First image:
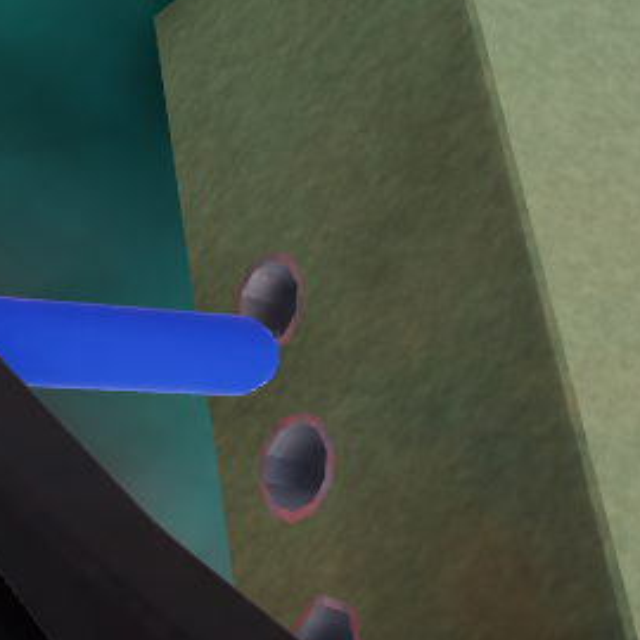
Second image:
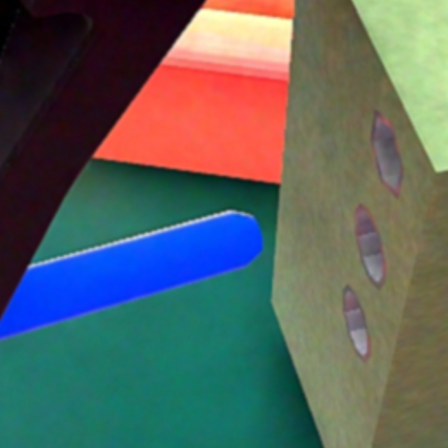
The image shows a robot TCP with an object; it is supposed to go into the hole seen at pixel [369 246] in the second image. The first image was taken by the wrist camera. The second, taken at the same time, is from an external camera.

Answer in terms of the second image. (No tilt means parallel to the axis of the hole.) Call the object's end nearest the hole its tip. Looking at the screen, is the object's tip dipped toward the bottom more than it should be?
No

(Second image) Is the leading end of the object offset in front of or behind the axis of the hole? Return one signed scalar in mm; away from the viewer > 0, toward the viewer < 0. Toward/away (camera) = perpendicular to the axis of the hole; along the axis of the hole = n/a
+10

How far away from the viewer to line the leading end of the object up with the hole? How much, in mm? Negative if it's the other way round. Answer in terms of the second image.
-10

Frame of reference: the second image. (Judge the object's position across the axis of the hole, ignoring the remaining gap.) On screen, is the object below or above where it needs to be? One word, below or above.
above

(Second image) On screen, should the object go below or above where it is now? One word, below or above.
below

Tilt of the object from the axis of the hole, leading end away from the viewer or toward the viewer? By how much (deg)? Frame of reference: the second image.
Away, 8°

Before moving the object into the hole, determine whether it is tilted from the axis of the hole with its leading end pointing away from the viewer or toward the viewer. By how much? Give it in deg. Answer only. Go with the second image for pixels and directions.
Away, 8°
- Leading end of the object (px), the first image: (261, 356)
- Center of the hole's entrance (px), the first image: (295, 466)
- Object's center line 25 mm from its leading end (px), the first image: (40, 343)
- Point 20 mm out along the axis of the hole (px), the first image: (146, 436)
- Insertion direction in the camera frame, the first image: [0.77, 0.24, 0.60]
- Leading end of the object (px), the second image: (254, 234)
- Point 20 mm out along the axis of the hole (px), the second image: (221, 282)
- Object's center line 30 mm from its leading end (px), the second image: (37, 296)
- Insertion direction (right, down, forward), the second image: [0.94, -0.21, 0.28]
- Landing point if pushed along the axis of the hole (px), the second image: (341, 214)
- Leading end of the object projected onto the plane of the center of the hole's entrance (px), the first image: (352, 379)
